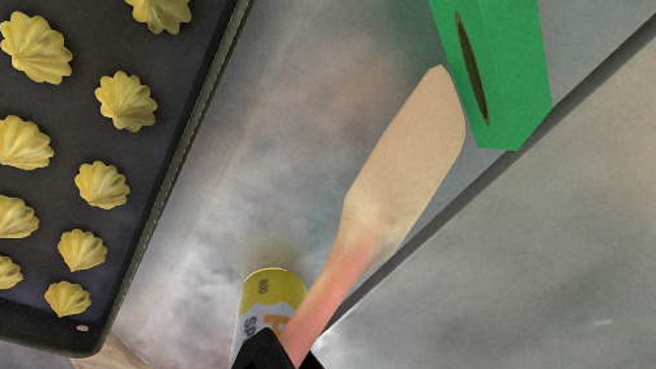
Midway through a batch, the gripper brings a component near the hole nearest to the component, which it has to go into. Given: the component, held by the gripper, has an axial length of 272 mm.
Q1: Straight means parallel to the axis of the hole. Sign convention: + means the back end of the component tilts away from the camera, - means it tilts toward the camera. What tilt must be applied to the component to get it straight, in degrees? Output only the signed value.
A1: +7.1
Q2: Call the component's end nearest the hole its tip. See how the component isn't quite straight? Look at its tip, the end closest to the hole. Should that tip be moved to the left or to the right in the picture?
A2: Right
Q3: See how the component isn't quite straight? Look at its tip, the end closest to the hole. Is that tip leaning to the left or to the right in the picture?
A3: Left
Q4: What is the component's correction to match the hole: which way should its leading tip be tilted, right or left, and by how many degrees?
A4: Right, 6.5 degrees
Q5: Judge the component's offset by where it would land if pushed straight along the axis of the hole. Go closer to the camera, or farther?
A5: Closer.
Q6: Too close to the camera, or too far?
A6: Too far.
